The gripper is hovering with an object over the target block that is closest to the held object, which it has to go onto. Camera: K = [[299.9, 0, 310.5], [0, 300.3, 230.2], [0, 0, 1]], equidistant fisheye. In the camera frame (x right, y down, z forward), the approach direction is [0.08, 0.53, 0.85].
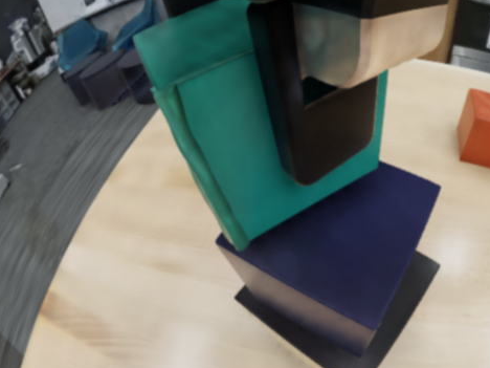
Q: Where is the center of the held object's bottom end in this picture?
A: (271, 159)
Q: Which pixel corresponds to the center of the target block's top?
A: (334, 210)
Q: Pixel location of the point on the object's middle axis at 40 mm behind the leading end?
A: (241, 33)
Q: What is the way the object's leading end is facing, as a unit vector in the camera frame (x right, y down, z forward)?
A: [0.08, 0.52, 0.85]
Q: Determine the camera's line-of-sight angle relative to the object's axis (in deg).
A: 47°
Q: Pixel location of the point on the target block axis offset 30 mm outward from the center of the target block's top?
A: (331, 124)
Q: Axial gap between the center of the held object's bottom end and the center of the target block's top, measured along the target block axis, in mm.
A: 6 mm
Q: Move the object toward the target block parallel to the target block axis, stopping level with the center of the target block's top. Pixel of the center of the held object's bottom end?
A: (275, 172)
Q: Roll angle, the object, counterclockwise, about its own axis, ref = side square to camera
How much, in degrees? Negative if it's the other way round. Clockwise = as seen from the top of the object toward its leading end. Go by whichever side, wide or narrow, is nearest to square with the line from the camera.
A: 19
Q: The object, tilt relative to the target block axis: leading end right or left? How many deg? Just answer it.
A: 0°
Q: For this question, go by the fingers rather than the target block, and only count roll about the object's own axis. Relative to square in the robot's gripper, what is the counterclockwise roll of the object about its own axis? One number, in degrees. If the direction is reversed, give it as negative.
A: -5
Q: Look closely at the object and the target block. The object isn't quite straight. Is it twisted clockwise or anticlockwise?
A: clockwise
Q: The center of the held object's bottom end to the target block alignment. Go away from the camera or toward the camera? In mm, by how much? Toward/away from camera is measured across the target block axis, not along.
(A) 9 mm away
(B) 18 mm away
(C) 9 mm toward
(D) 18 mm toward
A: D
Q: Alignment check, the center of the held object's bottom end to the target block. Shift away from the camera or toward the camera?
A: Toward
